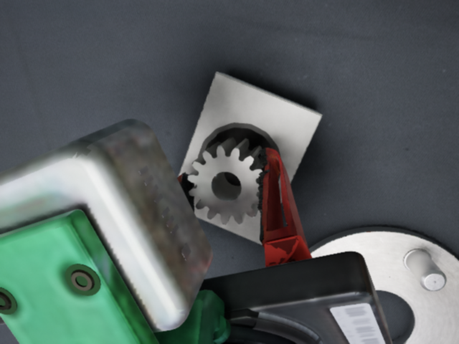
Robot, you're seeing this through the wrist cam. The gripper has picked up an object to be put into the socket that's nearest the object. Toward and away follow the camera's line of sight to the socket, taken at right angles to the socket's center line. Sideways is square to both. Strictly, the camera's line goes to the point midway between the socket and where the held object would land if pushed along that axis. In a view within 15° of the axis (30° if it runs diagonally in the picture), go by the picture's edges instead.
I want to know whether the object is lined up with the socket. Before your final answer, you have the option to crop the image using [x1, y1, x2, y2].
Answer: [150, 110, 320, 280]
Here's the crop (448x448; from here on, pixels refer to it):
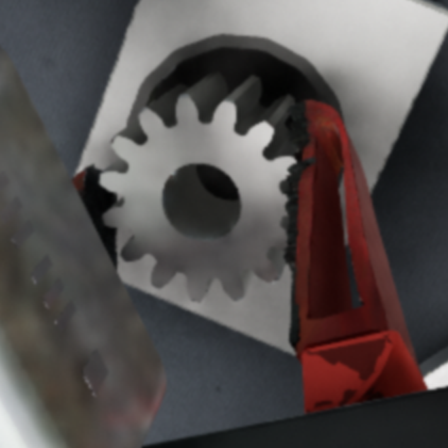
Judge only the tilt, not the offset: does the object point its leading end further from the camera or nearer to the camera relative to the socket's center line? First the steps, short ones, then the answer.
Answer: If it were straight, the object would be seen about 16° from end-on
It's seen about 20° from end-on
Its back end leans 20 - 16 = 4° further from the camera, so its leading end points nearer to the camera
Answer: Nearer
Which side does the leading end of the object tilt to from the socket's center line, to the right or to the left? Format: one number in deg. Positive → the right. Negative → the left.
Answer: 5
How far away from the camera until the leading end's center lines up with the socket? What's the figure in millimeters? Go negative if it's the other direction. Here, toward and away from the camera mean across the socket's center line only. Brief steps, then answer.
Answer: Leading end at [229, 167], socket at [234, 145]
Gap along the axis ≈ 4.7 mm
Pushed straight in, it lands at [232, 162]
Its miss has a component of 15.9 px further from the camera
Scale that way ≈ 4.3 px/mm
Offset = 15.9 / 4.3 = 3.7 mm
Answer: -3.7
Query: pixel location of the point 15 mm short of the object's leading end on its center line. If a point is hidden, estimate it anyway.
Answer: [213, 187]
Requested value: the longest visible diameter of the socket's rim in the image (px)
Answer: 197
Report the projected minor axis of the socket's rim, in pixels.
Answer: 189
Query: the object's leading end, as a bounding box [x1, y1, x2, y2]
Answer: [138, 73, 326, 256]
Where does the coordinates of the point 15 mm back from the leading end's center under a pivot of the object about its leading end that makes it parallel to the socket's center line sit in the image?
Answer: [221, 185]
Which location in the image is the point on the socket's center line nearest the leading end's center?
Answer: [232, 150]
